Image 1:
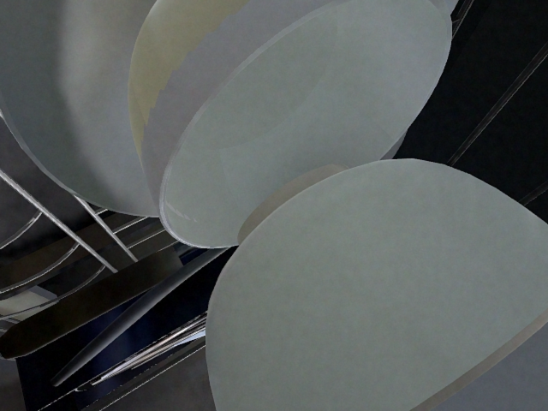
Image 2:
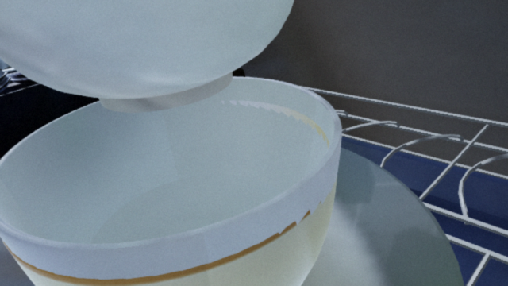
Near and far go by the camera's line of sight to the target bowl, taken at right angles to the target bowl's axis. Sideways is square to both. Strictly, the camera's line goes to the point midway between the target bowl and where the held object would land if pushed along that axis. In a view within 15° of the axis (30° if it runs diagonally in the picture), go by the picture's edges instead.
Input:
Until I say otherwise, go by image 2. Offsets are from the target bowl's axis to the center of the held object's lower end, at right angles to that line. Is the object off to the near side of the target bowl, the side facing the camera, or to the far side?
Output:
far
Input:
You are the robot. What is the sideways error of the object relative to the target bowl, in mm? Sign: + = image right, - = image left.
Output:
+2.7 mm
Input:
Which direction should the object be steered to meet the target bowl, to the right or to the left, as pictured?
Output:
It should be steered to the left.
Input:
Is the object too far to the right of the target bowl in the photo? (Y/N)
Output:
Y
